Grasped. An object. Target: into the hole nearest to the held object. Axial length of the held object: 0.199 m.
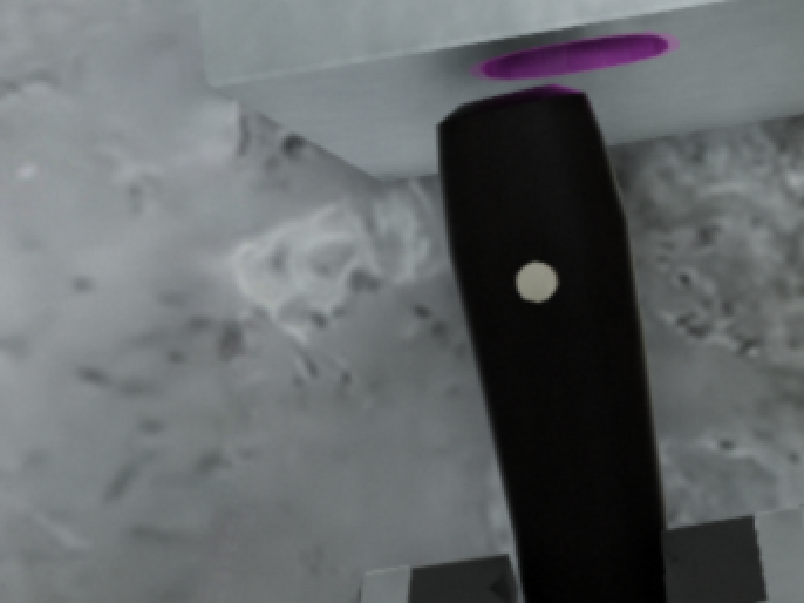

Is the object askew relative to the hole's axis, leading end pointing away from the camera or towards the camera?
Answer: Towards
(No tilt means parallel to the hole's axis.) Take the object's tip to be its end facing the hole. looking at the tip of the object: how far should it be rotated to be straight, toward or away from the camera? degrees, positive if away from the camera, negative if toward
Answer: +10°
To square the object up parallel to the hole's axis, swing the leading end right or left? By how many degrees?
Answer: Right, 1°
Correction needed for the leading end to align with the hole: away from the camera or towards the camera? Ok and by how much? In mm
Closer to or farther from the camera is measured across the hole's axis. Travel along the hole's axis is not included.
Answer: Towards, 0.3 mm
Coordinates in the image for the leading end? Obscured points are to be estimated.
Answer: (515, 90)
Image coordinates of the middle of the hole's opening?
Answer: (575, 57)
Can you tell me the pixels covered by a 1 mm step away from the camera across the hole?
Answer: 2.3
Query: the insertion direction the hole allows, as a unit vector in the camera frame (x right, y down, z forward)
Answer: [-0.14, -0.98, 0.16]
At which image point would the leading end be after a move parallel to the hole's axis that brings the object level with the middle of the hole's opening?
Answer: (512, 66)
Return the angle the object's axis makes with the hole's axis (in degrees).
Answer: 10°
